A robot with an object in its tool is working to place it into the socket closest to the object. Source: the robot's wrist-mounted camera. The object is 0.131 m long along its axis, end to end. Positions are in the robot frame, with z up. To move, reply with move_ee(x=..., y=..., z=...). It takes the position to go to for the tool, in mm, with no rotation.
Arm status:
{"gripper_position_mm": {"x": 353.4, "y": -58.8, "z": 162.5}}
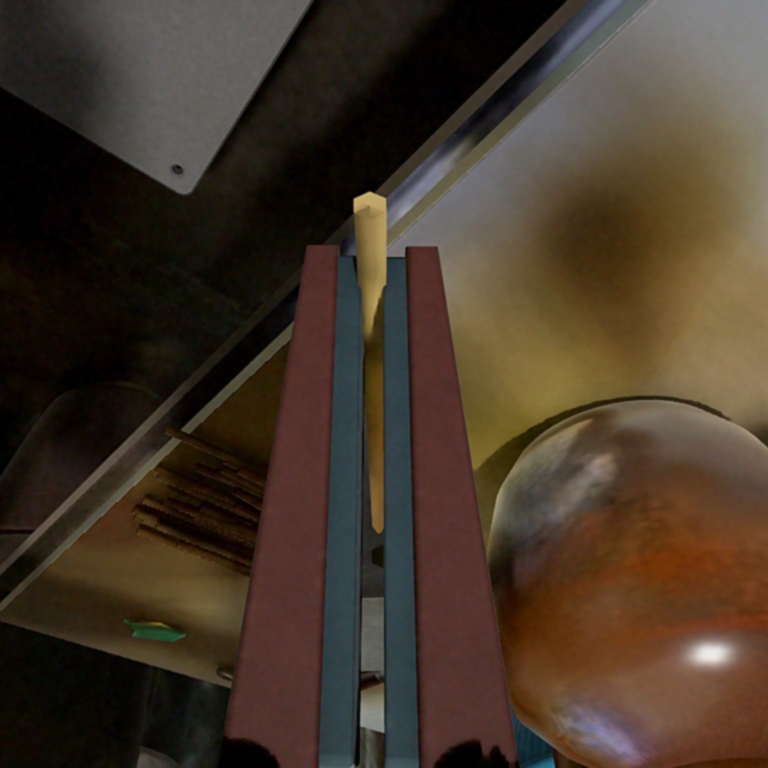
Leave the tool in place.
move_ee(x=353.4, y=-58.8, z=162.5)
